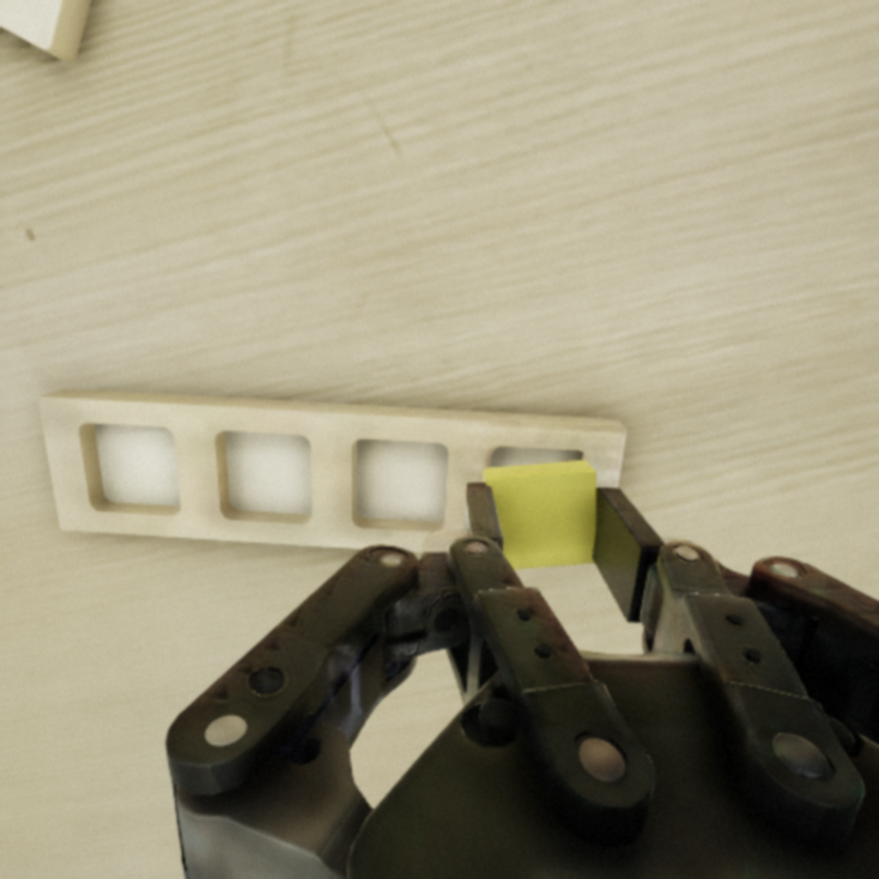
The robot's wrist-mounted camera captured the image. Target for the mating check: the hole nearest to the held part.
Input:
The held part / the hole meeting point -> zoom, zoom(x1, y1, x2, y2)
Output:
zoom(390, 310, 670, 590)
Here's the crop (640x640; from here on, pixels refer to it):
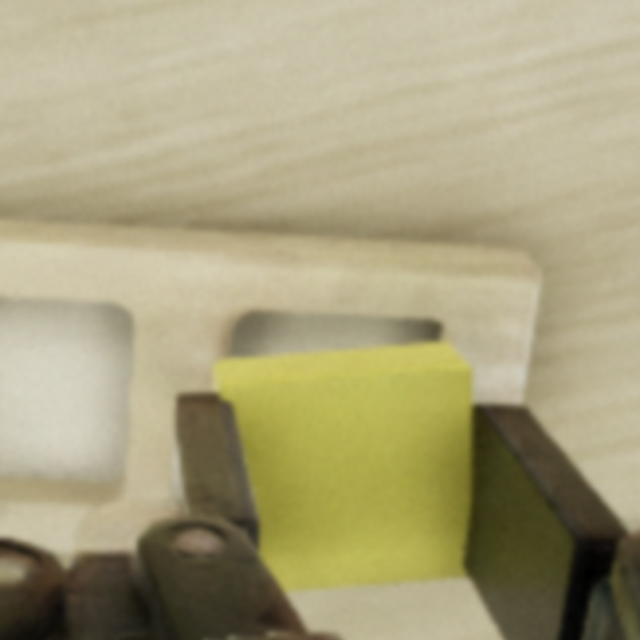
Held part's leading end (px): (334, 452)
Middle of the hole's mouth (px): (333, 420)
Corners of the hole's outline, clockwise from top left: (232, 307), (458, 320), (430, 527), (215, 514)
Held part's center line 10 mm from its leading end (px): (349, 481)
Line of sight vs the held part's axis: 24.4 degrees
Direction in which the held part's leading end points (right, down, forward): [-0.03, -0.25, 0.97]
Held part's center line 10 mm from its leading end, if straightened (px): (343, 485)
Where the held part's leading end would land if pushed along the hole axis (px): (309, 367)
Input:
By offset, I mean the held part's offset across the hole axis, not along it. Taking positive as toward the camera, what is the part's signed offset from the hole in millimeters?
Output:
+9.9 mm
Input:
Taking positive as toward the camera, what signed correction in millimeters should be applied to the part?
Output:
-9.9 mm
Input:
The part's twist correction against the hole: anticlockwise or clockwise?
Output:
The twist correction is clockwise.
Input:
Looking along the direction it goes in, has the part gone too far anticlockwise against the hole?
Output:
Yes
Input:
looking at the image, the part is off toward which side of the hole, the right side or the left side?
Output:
the left side
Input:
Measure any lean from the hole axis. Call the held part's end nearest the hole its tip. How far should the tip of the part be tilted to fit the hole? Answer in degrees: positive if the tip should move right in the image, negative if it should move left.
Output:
+4.5°
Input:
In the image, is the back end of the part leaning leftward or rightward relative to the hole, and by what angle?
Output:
Rightward, 4.5°
